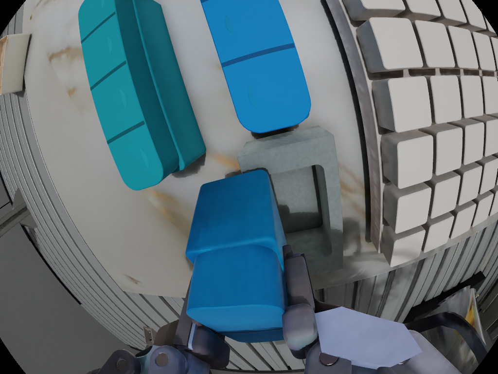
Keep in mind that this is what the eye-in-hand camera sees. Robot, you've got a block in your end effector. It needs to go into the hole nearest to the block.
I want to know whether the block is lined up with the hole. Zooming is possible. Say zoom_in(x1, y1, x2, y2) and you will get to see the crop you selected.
zoom_in(130, 90, 400, 360)
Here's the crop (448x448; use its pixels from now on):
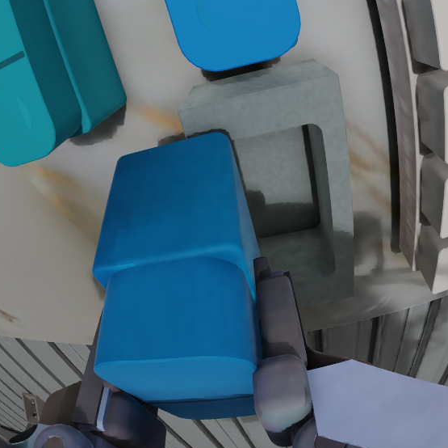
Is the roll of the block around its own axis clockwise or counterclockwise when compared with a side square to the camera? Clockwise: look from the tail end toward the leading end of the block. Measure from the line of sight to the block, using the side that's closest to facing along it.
counterclockwise
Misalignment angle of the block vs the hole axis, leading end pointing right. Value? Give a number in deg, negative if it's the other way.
-7
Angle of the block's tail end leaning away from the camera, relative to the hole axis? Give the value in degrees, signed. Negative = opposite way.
12
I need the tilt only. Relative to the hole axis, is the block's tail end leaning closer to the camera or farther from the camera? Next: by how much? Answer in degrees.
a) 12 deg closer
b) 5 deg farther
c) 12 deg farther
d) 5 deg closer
c
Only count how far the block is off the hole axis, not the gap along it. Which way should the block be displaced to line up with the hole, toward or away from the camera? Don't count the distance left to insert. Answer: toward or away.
away
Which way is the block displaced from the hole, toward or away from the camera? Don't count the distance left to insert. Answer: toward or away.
toward
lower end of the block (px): (200, 222)
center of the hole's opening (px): (284, 218)
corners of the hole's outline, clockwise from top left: (214, 144), (320, 121), (335, 274), (254, 289)
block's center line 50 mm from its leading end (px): (204, 375)
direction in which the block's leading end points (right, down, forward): [-0.01, -0.60, 0.80]
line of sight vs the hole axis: 35 deg
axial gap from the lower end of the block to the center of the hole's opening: 10 mm
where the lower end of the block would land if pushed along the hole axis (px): (203, 206)
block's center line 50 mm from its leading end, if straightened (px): (172, 355)
